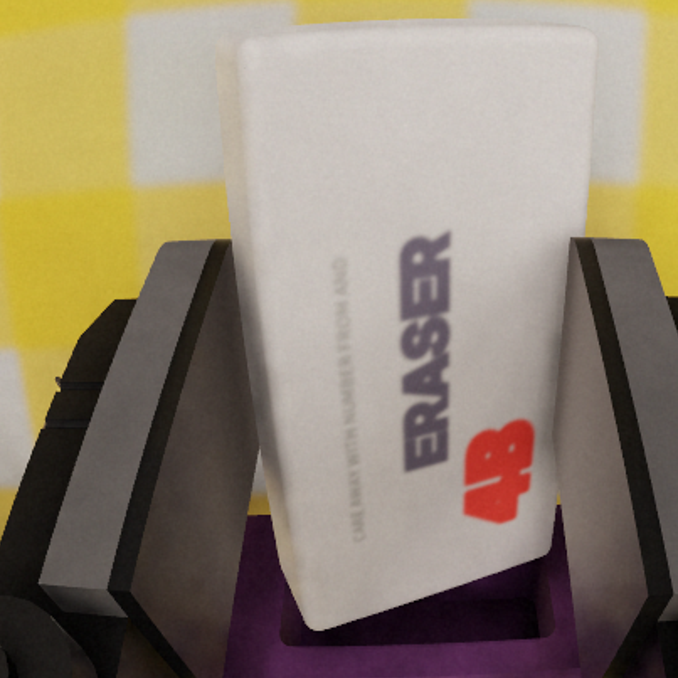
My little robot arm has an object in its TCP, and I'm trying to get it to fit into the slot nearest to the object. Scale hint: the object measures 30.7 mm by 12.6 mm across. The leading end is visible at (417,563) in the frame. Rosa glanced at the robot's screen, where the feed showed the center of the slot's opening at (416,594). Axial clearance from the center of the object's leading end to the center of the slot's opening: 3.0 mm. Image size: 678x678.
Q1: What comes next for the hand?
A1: Swing the object's rear end 9° nearer to the camera, pivoting on its leading end. Twist it 23° clockwise, as seen from its rear end. Shift the object 2.3 mm nearer to the camera. Then guide it straight in.

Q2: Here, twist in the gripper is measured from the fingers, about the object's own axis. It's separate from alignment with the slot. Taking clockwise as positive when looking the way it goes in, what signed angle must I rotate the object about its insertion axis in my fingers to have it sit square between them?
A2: 25°

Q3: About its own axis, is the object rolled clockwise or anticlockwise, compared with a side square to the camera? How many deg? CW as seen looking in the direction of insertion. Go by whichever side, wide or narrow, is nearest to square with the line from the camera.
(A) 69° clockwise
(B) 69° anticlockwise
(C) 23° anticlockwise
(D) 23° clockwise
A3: C
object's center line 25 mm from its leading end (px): (413,380)
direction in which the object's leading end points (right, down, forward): [-0.01, 0.83, 0.55]
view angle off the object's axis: 46°
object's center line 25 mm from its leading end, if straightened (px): (407,404)
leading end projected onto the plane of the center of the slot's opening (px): (418,578)
